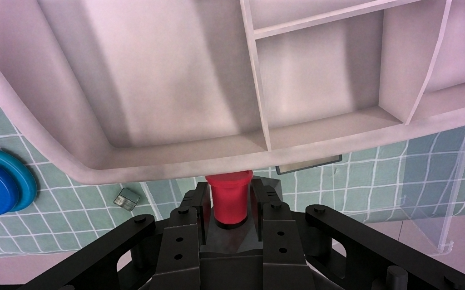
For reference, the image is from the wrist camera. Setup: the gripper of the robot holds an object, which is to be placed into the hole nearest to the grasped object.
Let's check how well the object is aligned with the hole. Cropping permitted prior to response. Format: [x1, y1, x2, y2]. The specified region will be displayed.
[180, 160, 310, 290]
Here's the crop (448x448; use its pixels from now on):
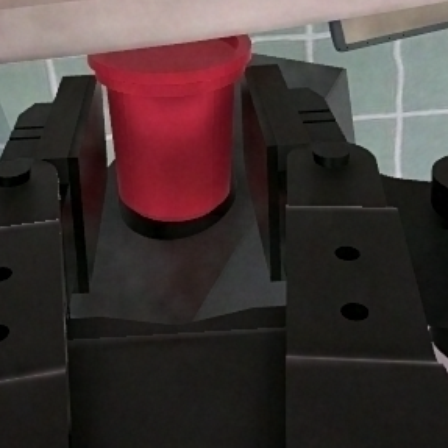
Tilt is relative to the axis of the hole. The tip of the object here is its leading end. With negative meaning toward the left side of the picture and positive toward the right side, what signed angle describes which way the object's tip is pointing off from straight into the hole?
-11.4°
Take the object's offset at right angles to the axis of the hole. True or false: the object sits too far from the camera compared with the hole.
False
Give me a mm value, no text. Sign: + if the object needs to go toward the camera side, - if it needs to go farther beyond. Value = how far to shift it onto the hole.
-6.8
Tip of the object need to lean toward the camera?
No
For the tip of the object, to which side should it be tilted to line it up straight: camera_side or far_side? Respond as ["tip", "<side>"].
["tip", "far_side"]
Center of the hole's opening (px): (177,192)
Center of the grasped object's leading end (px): (174,197)
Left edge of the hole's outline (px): (118,209)
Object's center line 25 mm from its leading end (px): (170,72)
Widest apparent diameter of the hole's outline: 121 px
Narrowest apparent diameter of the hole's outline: 85 px
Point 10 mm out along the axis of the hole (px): (167,154)
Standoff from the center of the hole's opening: 5.2 mm
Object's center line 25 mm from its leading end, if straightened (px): (147,91)
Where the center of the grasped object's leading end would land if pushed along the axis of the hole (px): (180,218)
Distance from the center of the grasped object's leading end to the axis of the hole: 6.8 mm
